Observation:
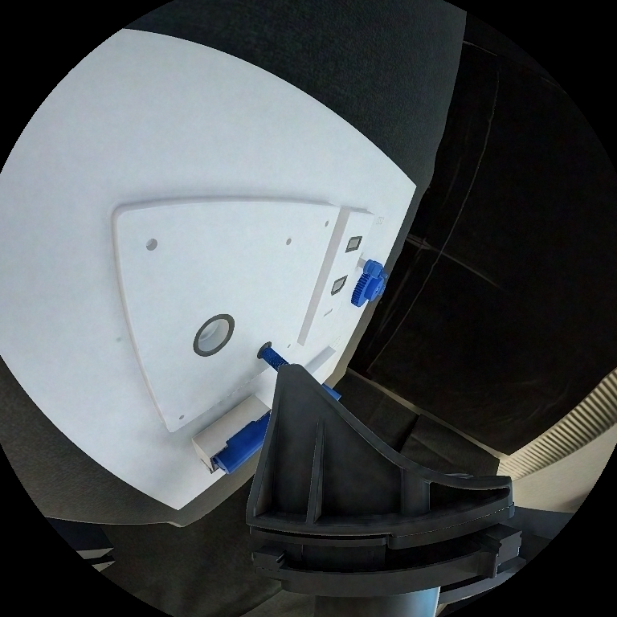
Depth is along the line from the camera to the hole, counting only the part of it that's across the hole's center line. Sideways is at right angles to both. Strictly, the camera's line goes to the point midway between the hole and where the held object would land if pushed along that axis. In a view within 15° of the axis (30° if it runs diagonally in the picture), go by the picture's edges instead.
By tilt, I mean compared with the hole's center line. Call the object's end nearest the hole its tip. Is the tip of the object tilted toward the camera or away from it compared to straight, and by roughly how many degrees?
Away from the camera, 11°
